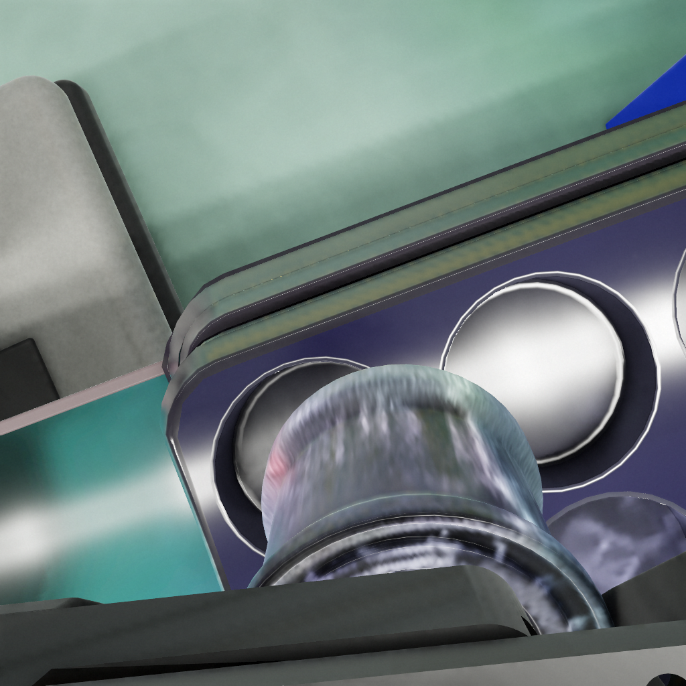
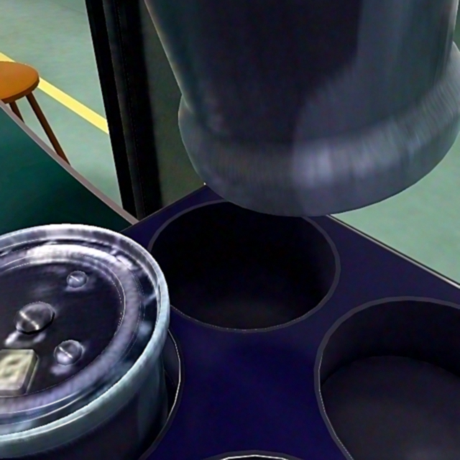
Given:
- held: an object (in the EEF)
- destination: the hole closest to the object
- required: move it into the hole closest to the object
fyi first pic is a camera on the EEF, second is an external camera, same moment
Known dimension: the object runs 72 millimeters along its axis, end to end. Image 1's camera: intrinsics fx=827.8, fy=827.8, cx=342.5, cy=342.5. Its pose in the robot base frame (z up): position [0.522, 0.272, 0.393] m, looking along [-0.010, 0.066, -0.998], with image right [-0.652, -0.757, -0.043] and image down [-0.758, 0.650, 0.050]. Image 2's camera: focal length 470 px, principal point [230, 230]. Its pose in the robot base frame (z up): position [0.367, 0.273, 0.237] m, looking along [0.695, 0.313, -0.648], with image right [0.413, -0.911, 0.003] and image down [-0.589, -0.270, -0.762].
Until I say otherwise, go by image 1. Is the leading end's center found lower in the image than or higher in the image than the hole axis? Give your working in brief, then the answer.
Leading end at [399, 487], hole at [318, 464]
Gap along the axis ≈ 69.9 mm
Pushed straight in, it lands at [394, 442]
Its miss has a component of 22.1 px up in the image
Scale that way ≈ 2.85 px/mm
Offset = 22.1 / 2.85 = 7.8 mm
Final answer: higher
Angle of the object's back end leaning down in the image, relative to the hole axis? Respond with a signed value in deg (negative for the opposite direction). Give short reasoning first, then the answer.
Leading end at [399, 487]
30 mm back along its center line: [406, 553]
If it were straight, that would be at [402, 517]
The difference has a component of 37.0 px down in the image
At about 4.34 px/mm, that's 37.0 / 4.34 = 8.5 mm
Its back end leans asin(8.5 / 30) = 16° that way, so its leading end points up in the image
Final answer: 16
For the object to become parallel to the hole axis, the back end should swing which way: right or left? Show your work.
Leading end at [399, 487]
30 mm back along its center line: [406, 553]
If it were straight, that would be at [402, 517]
The difference has a component of 4.3 px right
At about 4.41 px/mm, that's 4.3 / 4.41 = 1.0 mm
Its back end leans asin(1.0 / 30) = 2° that way, so its leading end points left
Final answer: left
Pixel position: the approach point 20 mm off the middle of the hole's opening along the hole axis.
[314, 476]
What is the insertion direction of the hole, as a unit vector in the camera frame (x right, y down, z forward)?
[0.04, -0.05, 1.00]
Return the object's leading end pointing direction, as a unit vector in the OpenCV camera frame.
[0.01, -0.33, 0.94]
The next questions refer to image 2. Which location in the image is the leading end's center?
[316, 119]
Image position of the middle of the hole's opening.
[241, 255]
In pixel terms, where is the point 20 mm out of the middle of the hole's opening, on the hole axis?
[243, 216]
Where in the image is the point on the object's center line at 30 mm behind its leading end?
[301, 10]
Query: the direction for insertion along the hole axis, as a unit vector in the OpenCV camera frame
[0.00, 0.76, 0.65]
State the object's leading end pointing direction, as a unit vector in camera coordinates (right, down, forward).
[0.24, 0.63, 0.73]
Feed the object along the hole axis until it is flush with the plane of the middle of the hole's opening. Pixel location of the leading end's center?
[292, 295]
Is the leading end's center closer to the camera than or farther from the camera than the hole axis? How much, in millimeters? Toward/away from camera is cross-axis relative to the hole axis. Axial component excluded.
closer, 18.5 mm
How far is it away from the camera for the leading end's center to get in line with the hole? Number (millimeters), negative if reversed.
18.5
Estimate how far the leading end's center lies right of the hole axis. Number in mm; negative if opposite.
20.3
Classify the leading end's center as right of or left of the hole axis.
right
